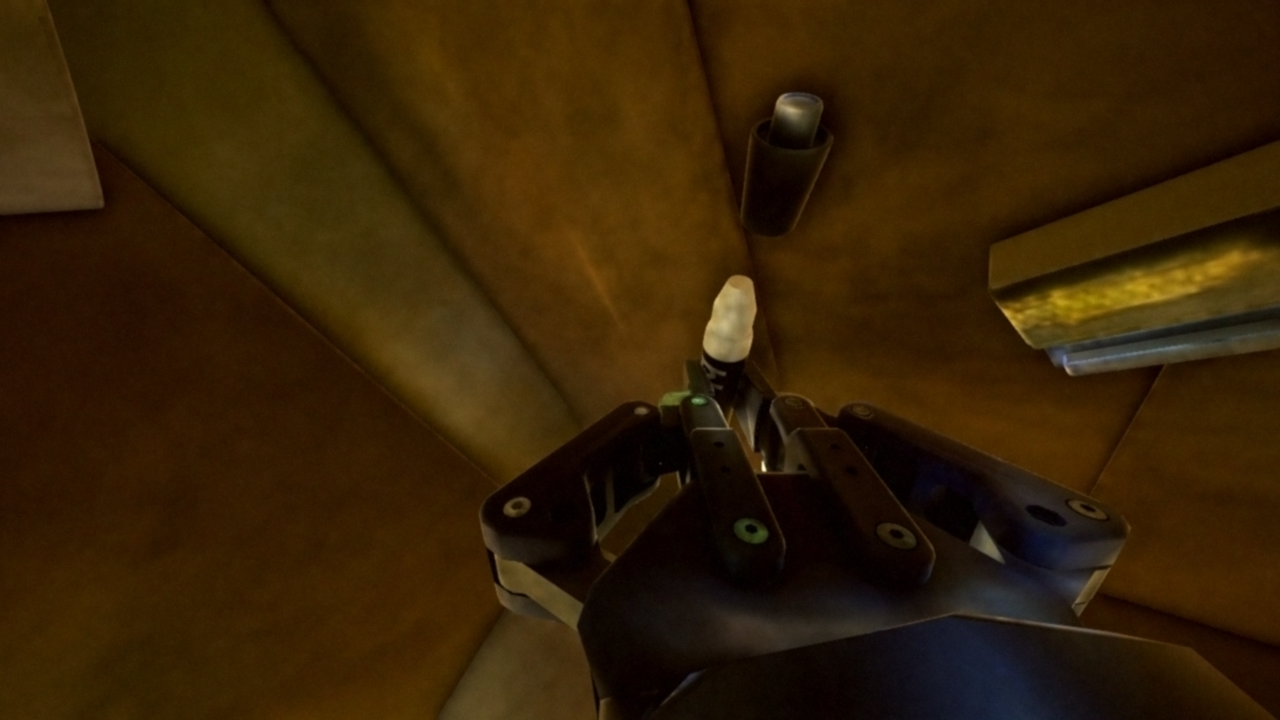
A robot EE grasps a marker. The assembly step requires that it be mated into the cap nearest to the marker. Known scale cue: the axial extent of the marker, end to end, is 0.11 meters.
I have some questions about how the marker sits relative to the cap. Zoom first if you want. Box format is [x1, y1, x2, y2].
[600, 190, 870, 460]
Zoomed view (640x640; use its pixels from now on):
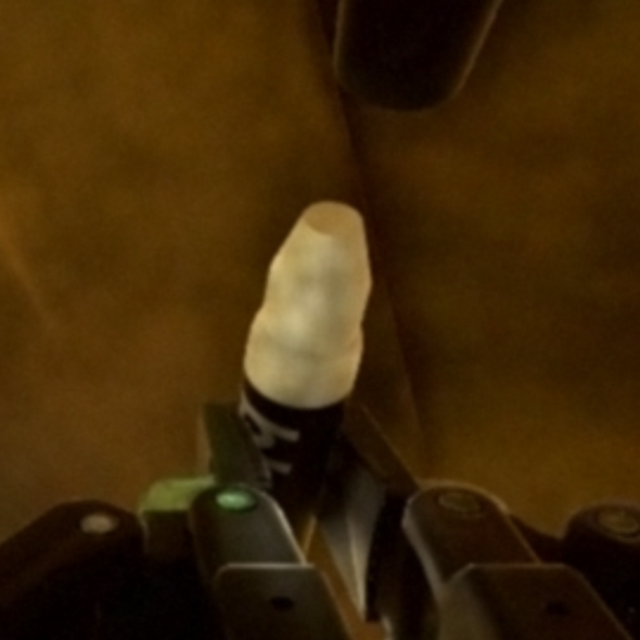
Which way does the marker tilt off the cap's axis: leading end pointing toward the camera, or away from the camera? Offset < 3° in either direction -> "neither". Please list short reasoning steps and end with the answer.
Leading end at (333, 218)
50 mm back along its center line: (279, 456)
If it were straight, that would be at (279, 431)
The difference has a component of 25.7 px toward the camera
At about 4.58 px/mm, that's 25.7 / 4.58 = 5.6 mm
Its back end leans asin(5.6 / 50) = 6° that way, so its leading end points away from the camera
Answer: Away
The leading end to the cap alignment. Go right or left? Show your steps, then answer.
Leading end at (333, 218), cap at (397, 71)
Gap along the axis ≈ 21.4 mm
Pushed straight in, it lands at (367, 81)
Its miss has a component of 26.6 px left
Scale that way ≈ 8.6 px/mm
Offset = 26.6 / 8.6 = 3.1 mm
Answer: Right
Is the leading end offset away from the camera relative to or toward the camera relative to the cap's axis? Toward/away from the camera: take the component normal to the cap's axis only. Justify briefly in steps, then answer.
Leading end at (333, 218), cap at (397, 71)
Gap along the axis ≈ 21.4 mm
Pushed straight in, it lands at (367, 81)
Its miss has a component of 15.2 px toward the camera
Scale that way ≈ 4.87 px/mm
Offset = 15.2 / 4.87 = 3.1 mm
Answer: Toward
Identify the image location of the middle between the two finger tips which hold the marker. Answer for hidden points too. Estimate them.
(277, 448)
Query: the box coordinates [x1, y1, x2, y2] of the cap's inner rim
[335, 37, 460, 108]
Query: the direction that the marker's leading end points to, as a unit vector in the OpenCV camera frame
[0.01, -0.69, -0.72]
